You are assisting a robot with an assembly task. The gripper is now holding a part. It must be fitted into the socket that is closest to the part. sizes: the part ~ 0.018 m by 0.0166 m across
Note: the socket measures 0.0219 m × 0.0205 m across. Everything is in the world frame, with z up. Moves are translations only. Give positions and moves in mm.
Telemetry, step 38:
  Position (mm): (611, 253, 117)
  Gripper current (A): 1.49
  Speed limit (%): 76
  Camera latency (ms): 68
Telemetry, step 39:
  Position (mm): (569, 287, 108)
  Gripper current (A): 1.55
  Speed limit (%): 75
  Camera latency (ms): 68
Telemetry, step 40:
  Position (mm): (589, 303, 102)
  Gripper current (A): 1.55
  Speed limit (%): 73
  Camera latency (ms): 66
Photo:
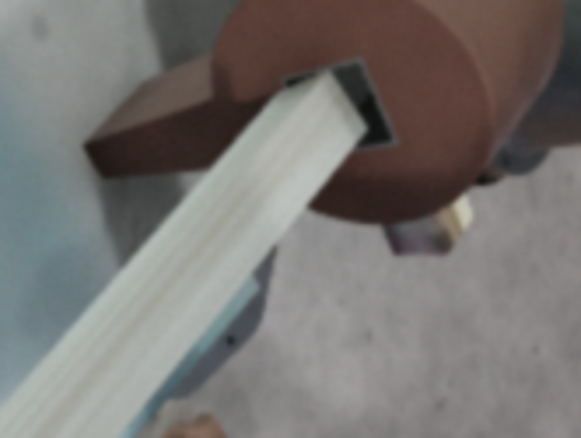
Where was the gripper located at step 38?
(611, 253, 117)
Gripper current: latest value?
1.55 A
